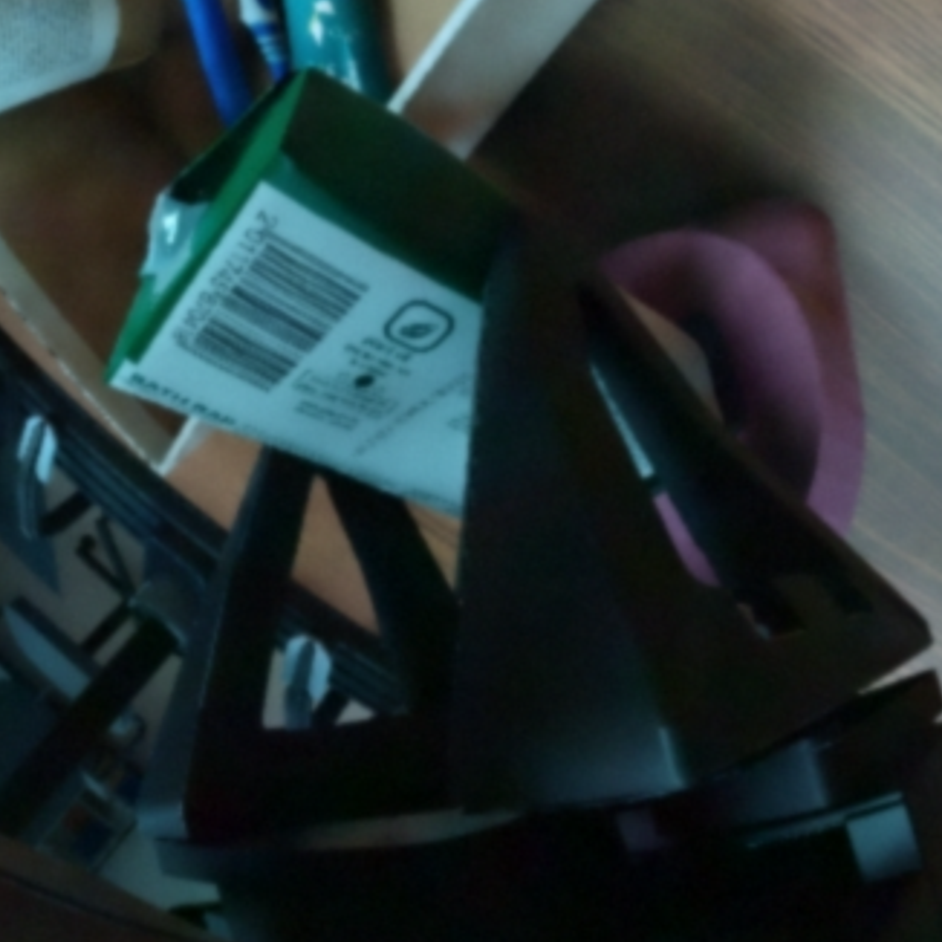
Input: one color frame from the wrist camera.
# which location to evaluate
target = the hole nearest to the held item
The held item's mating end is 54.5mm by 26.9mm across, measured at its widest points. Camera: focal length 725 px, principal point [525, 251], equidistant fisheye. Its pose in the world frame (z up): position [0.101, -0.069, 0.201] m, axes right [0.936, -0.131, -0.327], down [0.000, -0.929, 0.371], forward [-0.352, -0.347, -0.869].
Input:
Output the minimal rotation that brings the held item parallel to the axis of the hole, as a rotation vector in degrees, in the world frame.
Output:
[3, 0, 3]

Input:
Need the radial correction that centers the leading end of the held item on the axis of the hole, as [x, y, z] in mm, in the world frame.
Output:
[-2.8, -0.4, -2.4]

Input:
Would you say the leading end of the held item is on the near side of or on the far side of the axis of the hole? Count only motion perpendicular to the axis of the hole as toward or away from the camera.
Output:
Near side

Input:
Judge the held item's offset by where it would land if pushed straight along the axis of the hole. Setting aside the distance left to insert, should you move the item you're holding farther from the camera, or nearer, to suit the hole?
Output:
Farther

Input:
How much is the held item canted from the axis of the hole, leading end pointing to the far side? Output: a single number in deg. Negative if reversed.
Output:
+2

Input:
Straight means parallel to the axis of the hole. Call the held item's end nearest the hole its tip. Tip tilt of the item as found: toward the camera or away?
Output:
As found, the tip is tilted 2° away from the camera.

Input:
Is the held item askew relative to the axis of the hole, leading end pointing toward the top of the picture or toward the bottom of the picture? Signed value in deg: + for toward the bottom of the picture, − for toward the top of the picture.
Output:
+4

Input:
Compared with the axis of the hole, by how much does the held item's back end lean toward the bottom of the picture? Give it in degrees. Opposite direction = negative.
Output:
-4

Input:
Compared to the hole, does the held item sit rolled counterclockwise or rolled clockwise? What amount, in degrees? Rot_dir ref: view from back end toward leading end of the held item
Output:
0°

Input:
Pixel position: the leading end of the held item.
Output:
[601, 445]

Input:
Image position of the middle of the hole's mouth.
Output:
[607, 444]

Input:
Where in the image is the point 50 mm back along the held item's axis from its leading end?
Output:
[393, 340]

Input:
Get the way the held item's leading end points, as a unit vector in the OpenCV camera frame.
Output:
[0.71, 0.48, 0.51]

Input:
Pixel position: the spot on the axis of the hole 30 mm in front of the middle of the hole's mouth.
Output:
[491, 400]

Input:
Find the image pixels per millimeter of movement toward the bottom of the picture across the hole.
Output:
4.9

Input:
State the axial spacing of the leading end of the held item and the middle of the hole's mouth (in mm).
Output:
4.6 mm

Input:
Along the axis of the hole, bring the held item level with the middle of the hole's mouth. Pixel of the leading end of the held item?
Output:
[617, 451]

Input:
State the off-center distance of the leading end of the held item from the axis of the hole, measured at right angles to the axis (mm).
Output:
3.7 mm
